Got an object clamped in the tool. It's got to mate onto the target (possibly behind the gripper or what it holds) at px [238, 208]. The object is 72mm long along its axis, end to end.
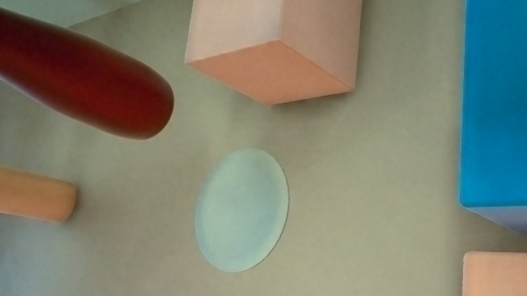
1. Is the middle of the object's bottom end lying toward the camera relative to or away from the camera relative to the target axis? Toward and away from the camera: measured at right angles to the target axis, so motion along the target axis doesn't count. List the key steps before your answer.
Leading end at (149, 108), target at (238, 208)
Gap along the axis ≈ 25.0 mm
Pushed straight on, it lands at (220, 136)
Its miss has a component of 39.8 px away from the camera
Scale that way ≈ 2.47 px/mm
Offset = 39.8 / 2.47 = 16.1 mm
So: away

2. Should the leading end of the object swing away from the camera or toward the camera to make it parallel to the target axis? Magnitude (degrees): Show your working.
If it were straight, the object would be seen about 57° from end-on
It's seen about 47° from end-on
Its rear end leans 57 - 47 = 10° toward the camera, so its leading end points away from the camera
So: toward, 10°

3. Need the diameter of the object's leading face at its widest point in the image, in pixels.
69 px

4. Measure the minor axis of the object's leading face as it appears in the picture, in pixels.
49 px

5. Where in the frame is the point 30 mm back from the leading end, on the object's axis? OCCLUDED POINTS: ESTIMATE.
(44, 61)

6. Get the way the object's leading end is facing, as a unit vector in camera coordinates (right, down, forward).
[0.41, 0.21, 0.89]

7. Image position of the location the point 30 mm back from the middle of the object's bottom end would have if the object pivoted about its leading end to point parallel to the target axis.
(30, 61)

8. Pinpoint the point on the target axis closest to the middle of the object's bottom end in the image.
(163, 189)
